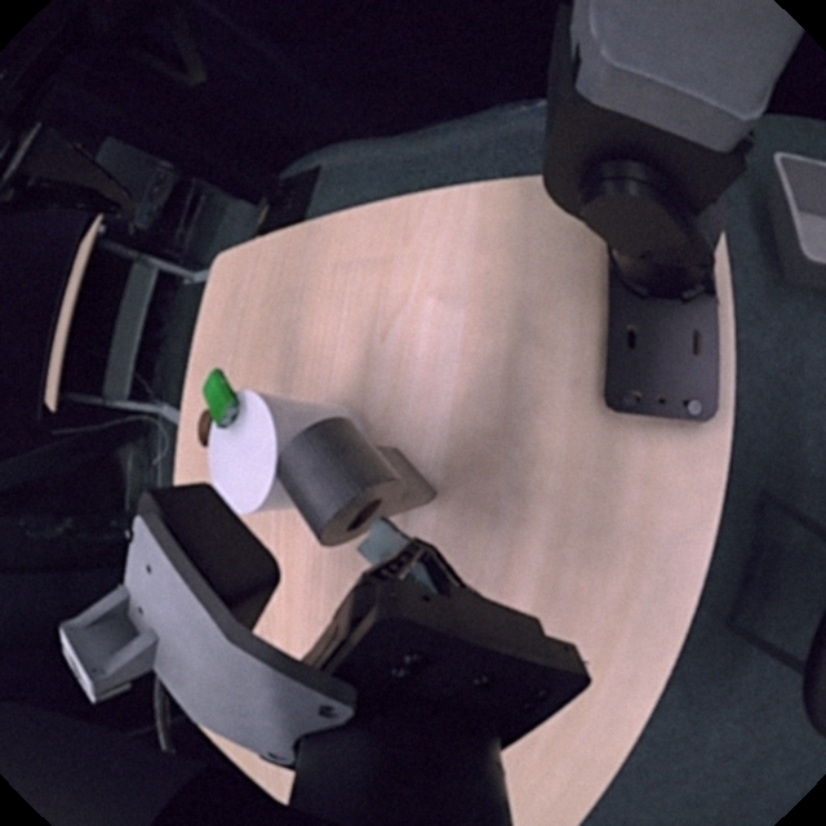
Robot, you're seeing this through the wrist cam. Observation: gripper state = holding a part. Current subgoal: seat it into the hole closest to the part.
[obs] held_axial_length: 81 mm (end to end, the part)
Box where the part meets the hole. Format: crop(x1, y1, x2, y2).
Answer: crop(320, 460, 490, 630)
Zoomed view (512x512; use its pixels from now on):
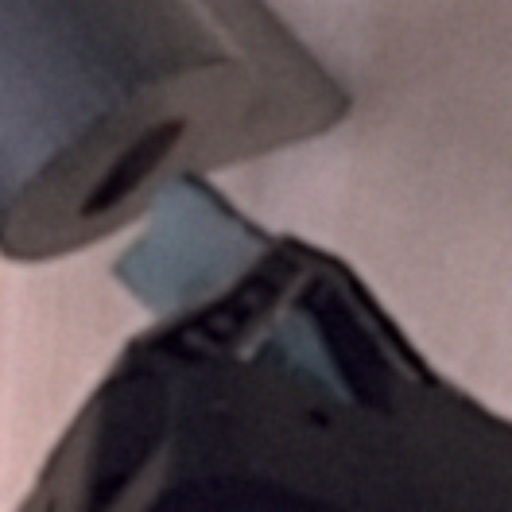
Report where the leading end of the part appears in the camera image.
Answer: x=151, y=221
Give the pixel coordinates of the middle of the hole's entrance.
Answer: x=132, y=169
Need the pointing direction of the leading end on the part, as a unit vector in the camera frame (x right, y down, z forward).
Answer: [-0.74, -0.54, 0.40]
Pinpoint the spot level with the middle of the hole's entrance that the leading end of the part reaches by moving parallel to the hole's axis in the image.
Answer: x=119, y=179
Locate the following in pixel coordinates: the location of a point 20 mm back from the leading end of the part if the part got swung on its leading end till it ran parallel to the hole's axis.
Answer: x=221, y=310
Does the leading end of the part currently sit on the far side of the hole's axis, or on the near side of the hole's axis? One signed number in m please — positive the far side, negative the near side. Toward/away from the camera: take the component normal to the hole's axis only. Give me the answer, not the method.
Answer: 0.000
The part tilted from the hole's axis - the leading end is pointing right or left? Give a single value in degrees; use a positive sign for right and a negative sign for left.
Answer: -10
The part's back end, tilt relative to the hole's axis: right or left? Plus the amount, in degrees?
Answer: 10 degrees right
